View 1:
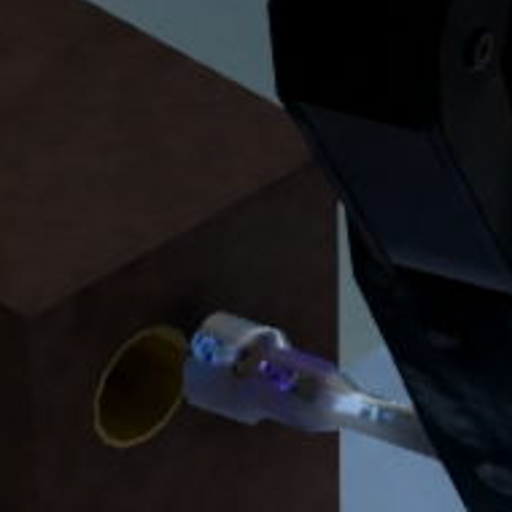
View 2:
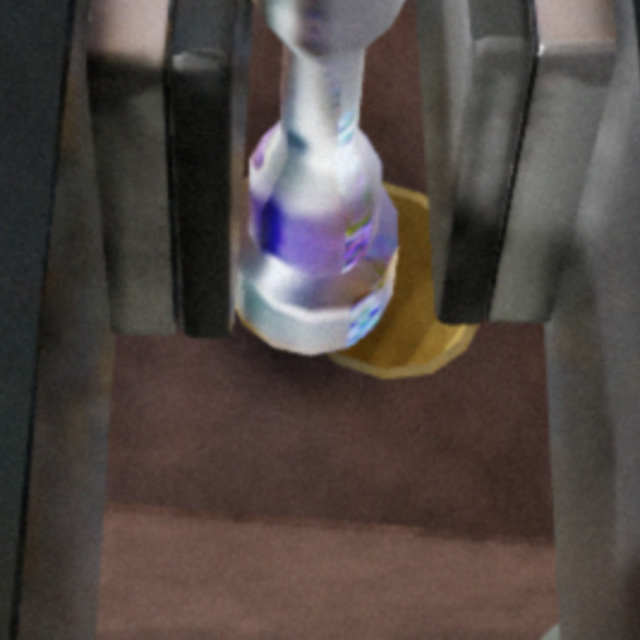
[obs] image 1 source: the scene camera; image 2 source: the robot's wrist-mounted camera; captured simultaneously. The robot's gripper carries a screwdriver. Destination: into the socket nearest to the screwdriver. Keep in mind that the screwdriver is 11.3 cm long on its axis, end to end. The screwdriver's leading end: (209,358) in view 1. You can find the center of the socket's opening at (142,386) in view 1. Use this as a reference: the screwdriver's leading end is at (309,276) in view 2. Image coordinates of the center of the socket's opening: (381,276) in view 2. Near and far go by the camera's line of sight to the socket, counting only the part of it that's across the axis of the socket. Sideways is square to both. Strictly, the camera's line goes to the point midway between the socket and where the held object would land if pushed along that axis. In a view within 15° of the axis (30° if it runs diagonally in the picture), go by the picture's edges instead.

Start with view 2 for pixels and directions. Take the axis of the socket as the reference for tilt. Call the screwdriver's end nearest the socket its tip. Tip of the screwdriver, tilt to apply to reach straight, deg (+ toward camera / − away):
7.7°

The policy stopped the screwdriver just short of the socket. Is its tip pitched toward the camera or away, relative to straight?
Its tip is pitched away from the camera.

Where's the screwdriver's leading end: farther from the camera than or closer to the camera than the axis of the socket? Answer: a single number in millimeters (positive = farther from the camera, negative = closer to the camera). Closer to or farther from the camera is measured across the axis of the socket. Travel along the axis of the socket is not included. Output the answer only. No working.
-5.2

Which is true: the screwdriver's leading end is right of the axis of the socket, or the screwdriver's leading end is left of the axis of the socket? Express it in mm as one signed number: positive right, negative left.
-3.9

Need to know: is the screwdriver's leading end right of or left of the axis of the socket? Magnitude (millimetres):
3.9 mm left

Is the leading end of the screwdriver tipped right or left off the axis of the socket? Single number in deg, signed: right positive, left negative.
10.4

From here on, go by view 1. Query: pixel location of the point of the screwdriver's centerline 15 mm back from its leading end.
(329,399)

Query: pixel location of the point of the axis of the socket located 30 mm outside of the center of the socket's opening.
(344,508)

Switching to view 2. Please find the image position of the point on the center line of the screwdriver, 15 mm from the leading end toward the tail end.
(315,164)

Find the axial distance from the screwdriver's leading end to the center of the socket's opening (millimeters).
4.2

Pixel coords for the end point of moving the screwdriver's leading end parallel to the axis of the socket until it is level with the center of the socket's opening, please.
(293,305)

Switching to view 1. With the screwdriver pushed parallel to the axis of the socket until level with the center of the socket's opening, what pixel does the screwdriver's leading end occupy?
(182,342)
